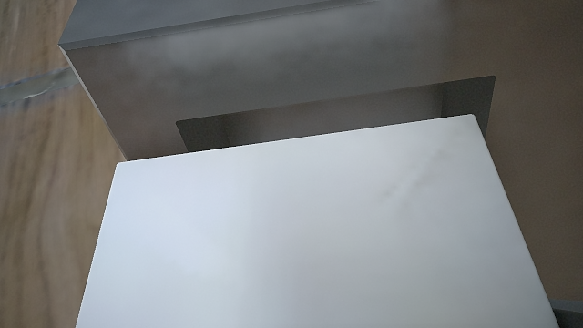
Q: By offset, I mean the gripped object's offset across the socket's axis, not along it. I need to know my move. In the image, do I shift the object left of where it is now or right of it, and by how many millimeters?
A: Right of it, 7.0 mm

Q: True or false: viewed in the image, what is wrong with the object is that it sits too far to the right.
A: False

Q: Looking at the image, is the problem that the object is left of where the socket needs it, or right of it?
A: It's left of it.

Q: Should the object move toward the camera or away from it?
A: away
